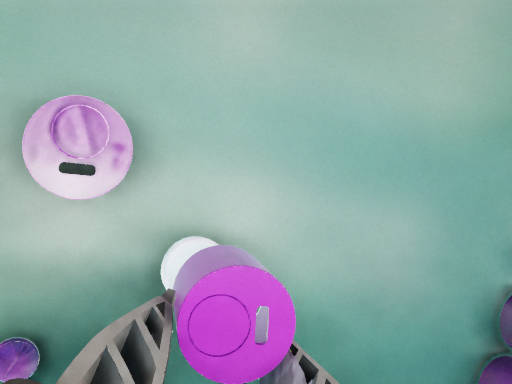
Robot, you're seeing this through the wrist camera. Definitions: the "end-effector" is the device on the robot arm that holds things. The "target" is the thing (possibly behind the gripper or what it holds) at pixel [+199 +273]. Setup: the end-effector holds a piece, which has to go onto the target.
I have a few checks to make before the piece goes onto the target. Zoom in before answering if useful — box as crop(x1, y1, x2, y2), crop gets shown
crop(140, 190, 330, 380)
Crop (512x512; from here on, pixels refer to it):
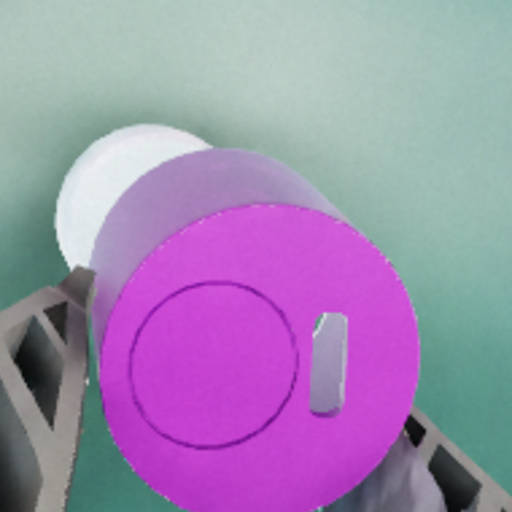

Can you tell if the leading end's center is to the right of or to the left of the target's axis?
right

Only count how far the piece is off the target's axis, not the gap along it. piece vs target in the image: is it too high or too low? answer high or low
low

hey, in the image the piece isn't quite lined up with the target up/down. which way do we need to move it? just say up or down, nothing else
up

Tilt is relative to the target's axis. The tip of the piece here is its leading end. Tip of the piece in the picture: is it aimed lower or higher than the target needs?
higher

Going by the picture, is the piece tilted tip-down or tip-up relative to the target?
tip-up

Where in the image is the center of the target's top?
(159, 224)

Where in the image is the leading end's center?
(218, 275)

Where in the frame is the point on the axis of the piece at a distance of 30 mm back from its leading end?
(263, 365)

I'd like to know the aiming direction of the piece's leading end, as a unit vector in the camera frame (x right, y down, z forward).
[-0.20, -0.05, 0.98]

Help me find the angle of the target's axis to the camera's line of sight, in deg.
16.4°

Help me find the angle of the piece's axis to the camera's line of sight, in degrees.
16.2°

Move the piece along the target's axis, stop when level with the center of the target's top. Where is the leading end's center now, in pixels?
(169, 235)

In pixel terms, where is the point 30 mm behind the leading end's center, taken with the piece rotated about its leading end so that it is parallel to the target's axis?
(311, 350)

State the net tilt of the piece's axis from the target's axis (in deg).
8.1°
